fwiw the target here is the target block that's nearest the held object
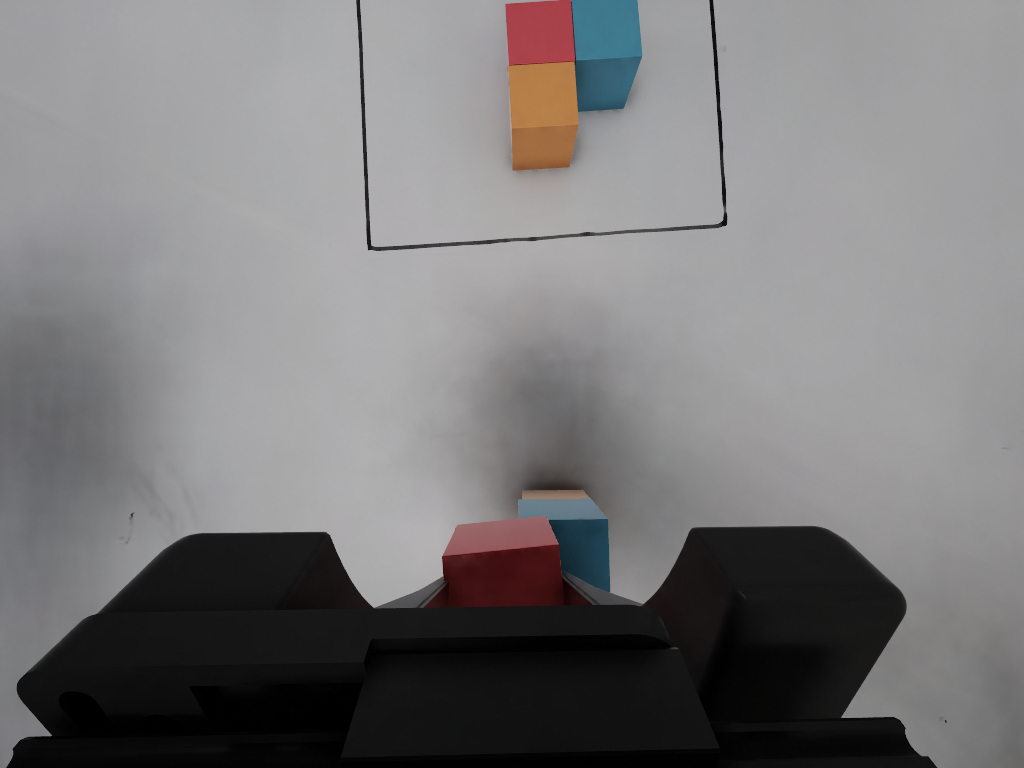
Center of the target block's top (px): [564, 565]
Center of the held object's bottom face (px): [505, 566]
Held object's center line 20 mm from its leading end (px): [505, 586]
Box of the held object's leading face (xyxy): [456, 515, 555, 619]
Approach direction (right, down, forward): [0.01, 0.07, 1.00]
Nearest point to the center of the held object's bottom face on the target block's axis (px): [565, 567]

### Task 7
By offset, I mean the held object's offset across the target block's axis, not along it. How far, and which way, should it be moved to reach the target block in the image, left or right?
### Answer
25.6 mm right

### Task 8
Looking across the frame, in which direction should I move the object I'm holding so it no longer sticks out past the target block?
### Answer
To the right.

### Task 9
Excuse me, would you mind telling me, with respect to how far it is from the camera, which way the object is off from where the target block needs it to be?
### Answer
Too near the camera

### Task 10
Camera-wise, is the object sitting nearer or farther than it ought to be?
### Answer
nearer

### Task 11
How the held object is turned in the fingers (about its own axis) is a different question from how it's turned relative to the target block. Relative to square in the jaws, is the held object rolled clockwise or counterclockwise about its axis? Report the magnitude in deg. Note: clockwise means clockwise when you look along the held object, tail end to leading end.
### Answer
Counterclockwise, 5 degrees

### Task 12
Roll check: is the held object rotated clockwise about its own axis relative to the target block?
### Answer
No

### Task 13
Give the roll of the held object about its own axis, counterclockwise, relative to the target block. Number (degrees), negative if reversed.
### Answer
4

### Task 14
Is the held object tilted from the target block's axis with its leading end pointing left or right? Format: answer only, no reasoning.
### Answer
Left

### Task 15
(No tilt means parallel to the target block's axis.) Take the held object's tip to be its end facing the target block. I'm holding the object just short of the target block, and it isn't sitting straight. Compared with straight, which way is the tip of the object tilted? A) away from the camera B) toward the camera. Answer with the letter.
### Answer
A

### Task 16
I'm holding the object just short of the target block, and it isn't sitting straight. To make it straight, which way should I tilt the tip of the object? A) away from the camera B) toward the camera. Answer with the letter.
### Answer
B
